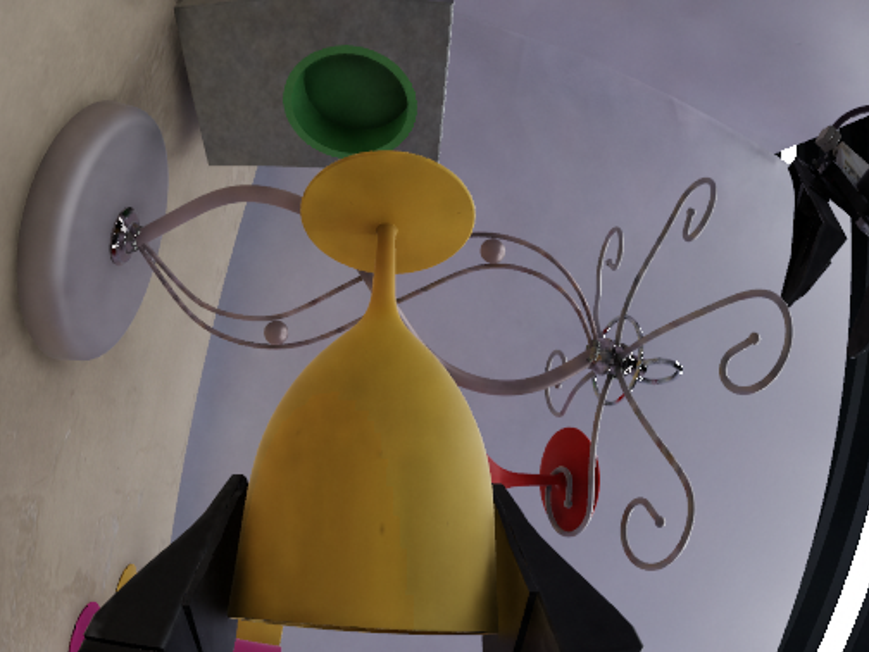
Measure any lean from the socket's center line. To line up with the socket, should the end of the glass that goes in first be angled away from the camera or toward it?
away

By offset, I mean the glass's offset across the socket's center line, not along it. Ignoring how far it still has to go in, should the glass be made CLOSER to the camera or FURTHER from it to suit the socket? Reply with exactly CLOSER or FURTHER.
FURTHER

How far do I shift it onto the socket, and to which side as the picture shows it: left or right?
36 mm to the left

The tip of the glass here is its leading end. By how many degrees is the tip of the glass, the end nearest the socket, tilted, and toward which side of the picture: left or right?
6° to the left

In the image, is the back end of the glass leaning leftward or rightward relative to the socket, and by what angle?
Rightward, 6°

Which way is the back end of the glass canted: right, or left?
It's canted right.
